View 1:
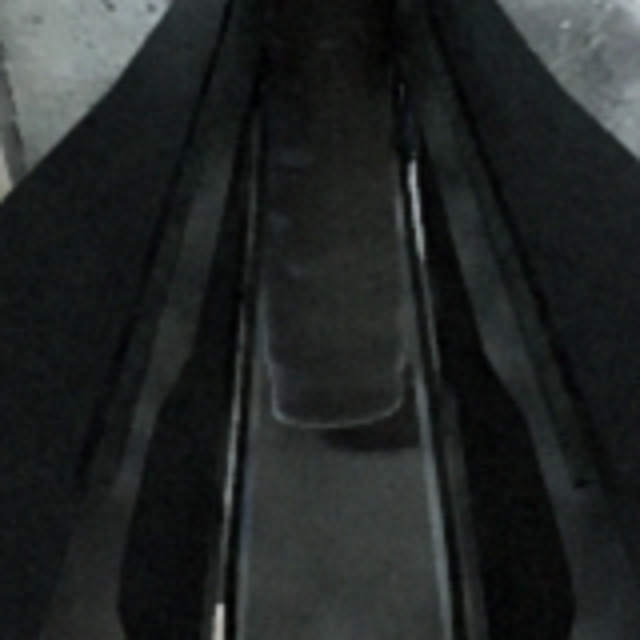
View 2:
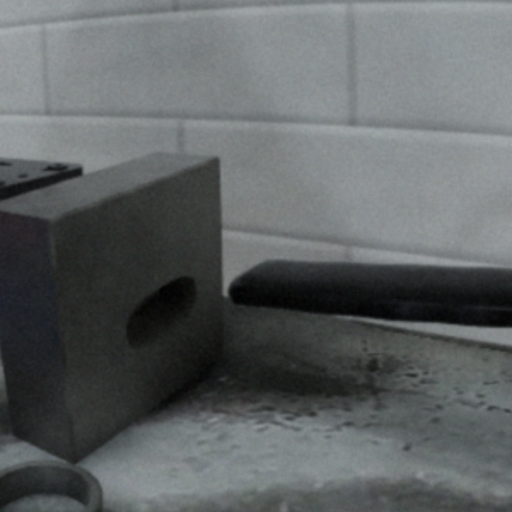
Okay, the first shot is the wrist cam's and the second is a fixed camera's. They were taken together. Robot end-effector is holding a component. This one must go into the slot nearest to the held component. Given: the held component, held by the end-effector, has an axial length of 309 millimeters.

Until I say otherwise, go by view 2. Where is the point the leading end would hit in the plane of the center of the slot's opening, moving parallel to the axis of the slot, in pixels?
(185, 268)
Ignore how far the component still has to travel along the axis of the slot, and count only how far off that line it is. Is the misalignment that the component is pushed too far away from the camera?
Yes
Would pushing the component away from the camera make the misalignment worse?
Yes
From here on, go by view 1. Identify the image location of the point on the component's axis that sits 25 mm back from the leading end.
(334, 324)
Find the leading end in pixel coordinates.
(337, 407)
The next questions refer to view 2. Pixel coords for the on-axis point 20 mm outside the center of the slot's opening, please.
(244, 330)
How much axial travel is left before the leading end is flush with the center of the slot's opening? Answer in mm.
14.8 mm
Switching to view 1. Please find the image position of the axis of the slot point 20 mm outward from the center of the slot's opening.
(388, 331)
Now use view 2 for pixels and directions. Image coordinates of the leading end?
(244, 280)
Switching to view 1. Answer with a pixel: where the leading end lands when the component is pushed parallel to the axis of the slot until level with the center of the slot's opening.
(337, 462)
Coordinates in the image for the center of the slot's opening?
(385, 406)
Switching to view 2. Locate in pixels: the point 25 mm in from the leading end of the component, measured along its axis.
(356, 287)
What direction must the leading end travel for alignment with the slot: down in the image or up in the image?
down
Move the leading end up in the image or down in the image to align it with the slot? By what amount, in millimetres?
10.1 mm down
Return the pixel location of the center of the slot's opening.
(163, 310)
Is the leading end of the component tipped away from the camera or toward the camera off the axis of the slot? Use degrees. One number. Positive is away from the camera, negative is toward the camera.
1.5
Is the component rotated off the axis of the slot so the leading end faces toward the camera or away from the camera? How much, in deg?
1.5 degrees away
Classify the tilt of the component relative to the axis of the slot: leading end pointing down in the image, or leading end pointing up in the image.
down
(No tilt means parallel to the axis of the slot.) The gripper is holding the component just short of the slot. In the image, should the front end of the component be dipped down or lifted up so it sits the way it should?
up
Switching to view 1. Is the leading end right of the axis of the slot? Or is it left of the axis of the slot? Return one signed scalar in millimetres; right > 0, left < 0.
-8.0
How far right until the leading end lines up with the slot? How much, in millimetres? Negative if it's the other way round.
8.0
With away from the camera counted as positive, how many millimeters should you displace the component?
7.9 mm
